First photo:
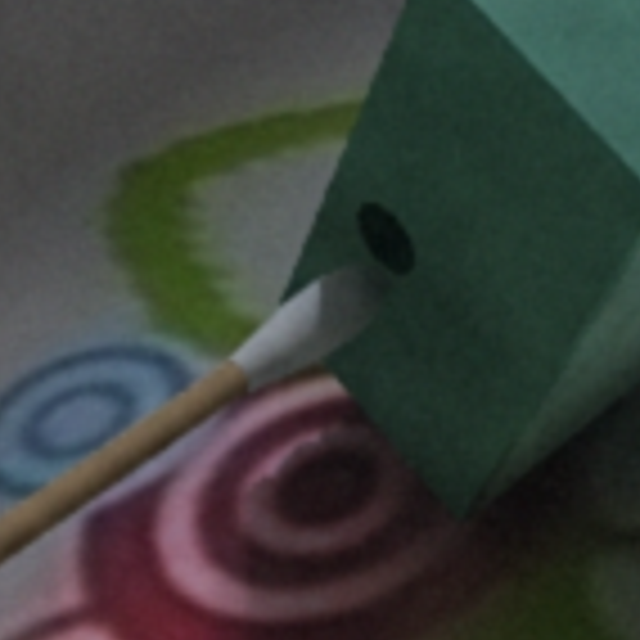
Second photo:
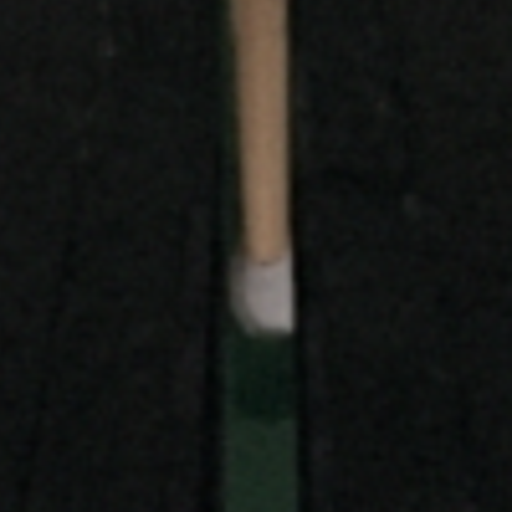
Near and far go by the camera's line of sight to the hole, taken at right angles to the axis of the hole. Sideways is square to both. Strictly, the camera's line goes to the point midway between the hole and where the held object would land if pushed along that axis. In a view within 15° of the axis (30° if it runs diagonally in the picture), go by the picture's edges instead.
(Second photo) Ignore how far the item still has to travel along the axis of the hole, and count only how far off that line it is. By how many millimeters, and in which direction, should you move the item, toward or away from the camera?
2.4 mm toward the camera
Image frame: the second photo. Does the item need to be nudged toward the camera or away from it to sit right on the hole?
Toward it
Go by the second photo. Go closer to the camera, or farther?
Closer.
